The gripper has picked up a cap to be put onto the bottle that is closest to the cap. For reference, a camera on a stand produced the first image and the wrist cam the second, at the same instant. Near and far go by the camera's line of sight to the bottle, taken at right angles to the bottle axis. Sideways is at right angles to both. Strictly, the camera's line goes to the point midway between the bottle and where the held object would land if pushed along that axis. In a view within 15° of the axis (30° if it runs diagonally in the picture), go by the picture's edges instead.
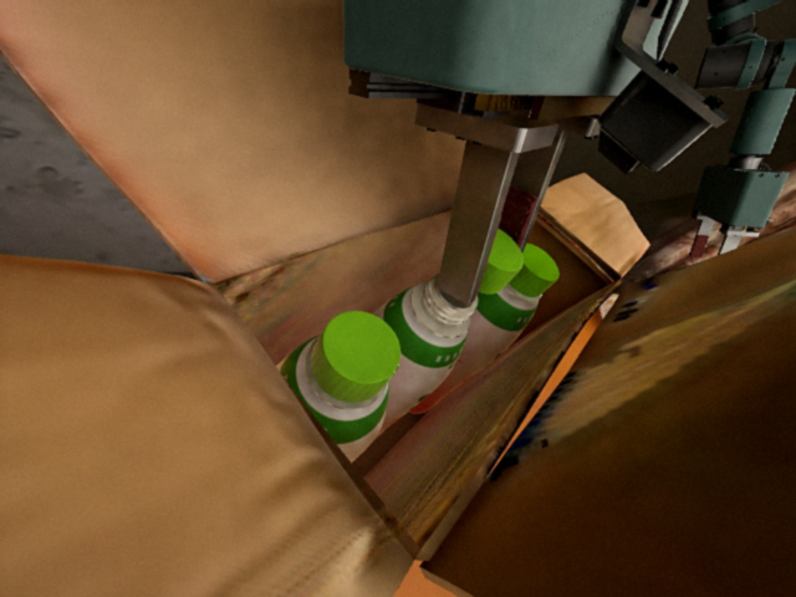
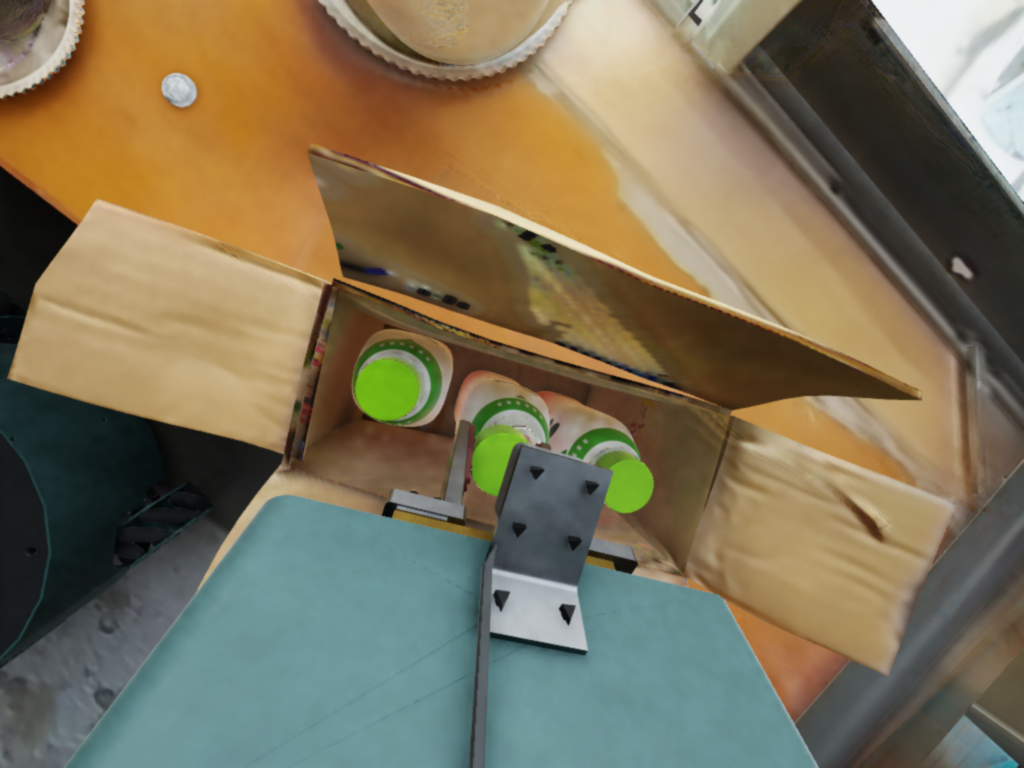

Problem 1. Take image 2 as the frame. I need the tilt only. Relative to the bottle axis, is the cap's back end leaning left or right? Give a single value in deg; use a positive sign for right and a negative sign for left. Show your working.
Leading end at (499, 455)
10 mm back along its center line: (501, 461)
If it were straight, that would be at (501, 461)
The difference has a component of 0.1 px left
At about 2.13 px/mm, that's 0.1 / 2.13 = 0.0 mm
Its back end leans asin(0.0 / 10) = 0° that way
Final answer: 0

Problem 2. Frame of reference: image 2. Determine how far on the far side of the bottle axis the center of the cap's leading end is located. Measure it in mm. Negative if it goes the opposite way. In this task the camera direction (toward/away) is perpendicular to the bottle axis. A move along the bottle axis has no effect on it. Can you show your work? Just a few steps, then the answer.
Image 2: leading end at (499, 455), bottle at (518, 453)
Image 1: leading end at (476, 268), bottle at (456, 290)
Let g be the gap along the axis, d the offset away from image 2's camera, and s the offset to the right in image 2
s ≈ -9.0 mm
In image 2 it looks -3.7 mm out along the axis: 0.3 g + 0.95 d + 0.06 s = -3.7
In image 1 it looks 14.7 mm out along the axis: 0.78 g - 0.35 d - 0.53 s = 14.7
Solving: g = 9.8 mm, d = -6.4 mm
Final answer: -6.4

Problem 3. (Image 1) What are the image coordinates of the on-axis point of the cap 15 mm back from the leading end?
(494, 247)

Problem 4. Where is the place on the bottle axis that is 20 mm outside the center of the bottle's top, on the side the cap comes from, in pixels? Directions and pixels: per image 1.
(479, 264)

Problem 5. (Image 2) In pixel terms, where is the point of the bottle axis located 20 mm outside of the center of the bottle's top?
(524, 464)

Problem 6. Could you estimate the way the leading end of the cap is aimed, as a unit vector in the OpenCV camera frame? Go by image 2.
[-0.14, -0.10, 0.99]

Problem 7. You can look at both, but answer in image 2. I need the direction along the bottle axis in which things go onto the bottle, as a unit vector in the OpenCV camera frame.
[-0.14, -0.10, 0.99]

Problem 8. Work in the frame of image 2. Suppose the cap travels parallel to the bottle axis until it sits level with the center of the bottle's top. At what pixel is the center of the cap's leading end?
(497, 450)

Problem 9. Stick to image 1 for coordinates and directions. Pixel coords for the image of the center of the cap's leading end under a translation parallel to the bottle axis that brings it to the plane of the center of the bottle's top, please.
(465, 280)

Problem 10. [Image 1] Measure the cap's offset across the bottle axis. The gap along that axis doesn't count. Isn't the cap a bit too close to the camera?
No

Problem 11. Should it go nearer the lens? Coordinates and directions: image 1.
Yes
